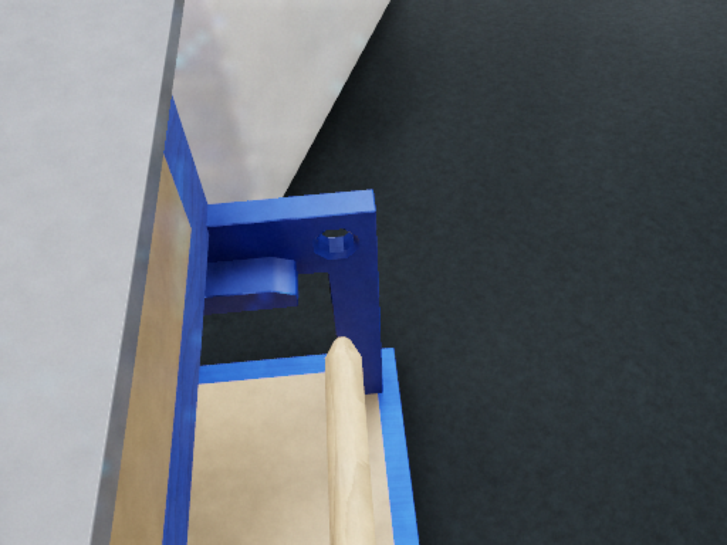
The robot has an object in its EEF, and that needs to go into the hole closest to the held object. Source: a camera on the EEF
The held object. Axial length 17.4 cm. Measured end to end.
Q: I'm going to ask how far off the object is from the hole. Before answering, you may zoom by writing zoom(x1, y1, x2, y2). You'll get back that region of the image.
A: zoom(130, 120, 530, 520)
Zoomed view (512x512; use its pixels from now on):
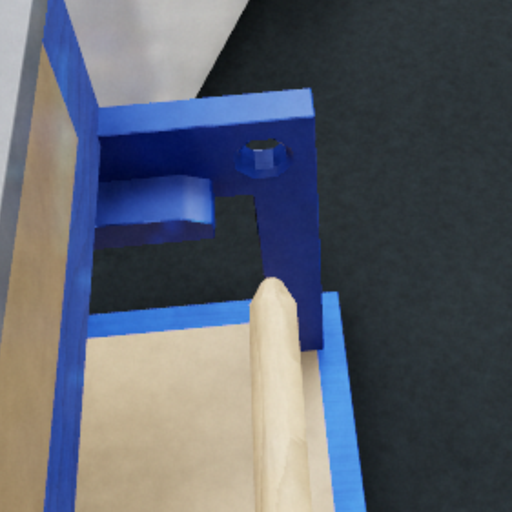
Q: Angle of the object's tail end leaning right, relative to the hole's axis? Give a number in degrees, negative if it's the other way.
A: -1.0
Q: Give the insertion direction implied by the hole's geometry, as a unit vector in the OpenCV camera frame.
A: [-0.08, -0.80, 0.60]
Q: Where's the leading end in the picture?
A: (271,282)
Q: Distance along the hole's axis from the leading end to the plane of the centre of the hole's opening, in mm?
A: 33.2 mm
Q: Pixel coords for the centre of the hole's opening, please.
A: (263,158)
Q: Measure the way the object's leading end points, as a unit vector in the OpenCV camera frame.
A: [-0.06, -0.71, 0.70]
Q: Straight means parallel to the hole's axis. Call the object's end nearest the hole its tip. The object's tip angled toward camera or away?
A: away
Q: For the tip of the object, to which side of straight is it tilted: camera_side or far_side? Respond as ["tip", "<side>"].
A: ["tip", "far_side"]
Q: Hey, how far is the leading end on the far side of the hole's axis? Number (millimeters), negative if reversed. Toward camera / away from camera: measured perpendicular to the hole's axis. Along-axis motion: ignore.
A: -6.2
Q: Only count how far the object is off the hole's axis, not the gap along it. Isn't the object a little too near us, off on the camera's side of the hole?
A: Yes
